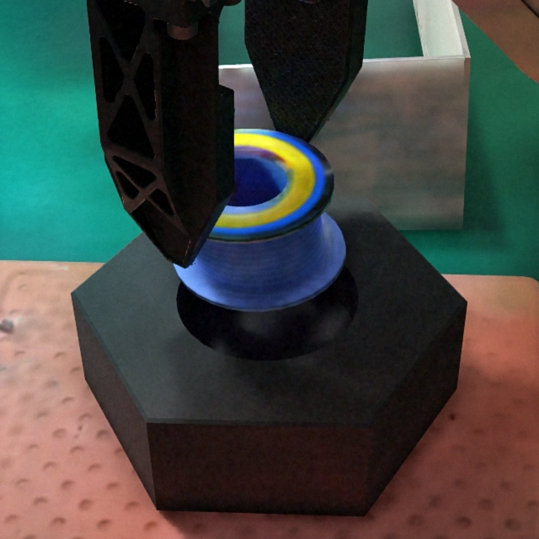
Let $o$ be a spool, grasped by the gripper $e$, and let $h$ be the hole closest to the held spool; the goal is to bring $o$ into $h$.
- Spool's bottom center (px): (259, 252)
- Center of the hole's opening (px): (267, 295)
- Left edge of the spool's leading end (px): (170, 256)
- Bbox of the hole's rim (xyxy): [176, 237, 358, 360]
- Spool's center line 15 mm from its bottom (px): (256, 203)
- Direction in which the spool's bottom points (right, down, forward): [0.04, 0.77, 0.64]
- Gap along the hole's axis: 1.7 mm
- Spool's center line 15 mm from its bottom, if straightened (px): (257, 204)
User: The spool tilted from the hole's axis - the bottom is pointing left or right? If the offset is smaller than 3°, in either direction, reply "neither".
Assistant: neither
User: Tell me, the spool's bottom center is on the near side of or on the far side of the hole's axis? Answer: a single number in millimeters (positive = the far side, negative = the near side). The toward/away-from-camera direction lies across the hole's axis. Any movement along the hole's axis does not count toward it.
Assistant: 14.0
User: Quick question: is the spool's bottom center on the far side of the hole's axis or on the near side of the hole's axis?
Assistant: Far side
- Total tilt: 1.2°
